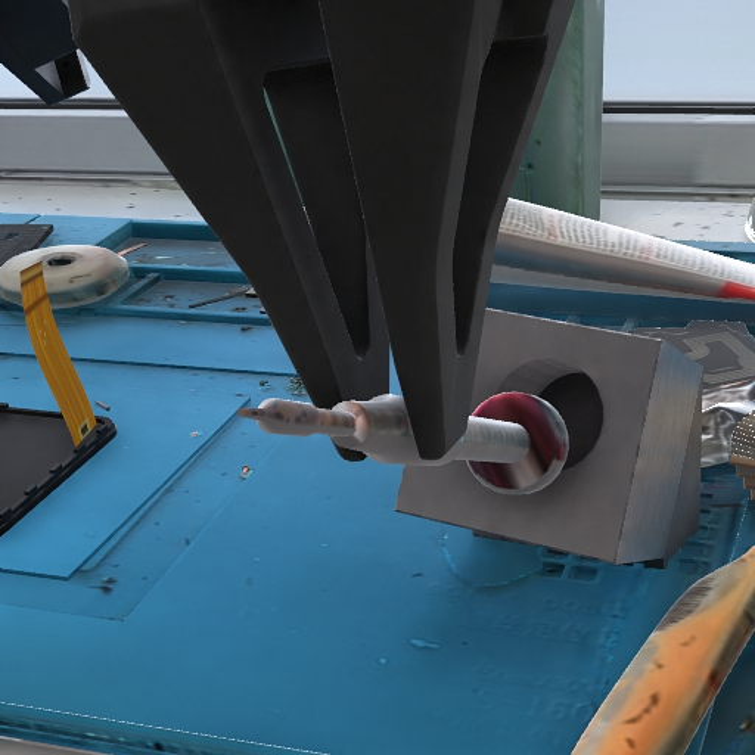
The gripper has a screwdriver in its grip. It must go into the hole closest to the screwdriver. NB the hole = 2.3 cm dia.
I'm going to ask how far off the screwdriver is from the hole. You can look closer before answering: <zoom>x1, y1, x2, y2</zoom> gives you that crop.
<zoom>380, 330, 660, 610</zoom>
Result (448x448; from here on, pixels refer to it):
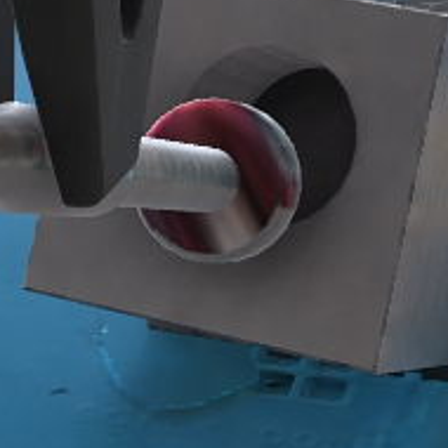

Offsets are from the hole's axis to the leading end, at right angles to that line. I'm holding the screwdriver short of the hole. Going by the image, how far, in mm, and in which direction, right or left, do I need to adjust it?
4 mm, right

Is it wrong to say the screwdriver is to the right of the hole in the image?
Yes

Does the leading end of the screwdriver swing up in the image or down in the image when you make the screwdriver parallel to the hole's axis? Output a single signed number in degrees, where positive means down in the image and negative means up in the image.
+1

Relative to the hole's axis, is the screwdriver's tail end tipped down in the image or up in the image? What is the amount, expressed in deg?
Down, 1°

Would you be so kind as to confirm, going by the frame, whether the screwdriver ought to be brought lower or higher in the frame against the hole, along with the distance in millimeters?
Higher, 6 mm

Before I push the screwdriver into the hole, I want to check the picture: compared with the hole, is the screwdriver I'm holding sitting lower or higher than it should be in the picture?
lower
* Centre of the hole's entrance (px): (265, 136)
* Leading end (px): (224, 181)
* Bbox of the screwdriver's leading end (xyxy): [146, 101, 303, 262]
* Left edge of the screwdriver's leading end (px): (146, 183)
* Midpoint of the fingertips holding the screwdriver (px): (38, 193)
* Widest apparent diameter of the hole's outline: 185 px
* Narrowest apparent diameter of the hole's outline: 179 px
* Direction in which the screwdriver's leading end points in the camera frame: [0.35, 0.07, 0.93]
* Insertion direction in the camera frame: [0.36, 0.09, 0.93]
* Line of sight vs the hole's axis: 15°

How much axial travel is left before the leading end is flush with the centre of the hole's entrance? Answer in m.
Unclear when looking along the axis: probably 0.000 to 0.019 m. A side view would help.
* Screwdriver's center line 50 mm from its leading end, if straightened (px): (96, 158)
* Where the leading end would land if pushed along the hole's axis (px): (234, 183)
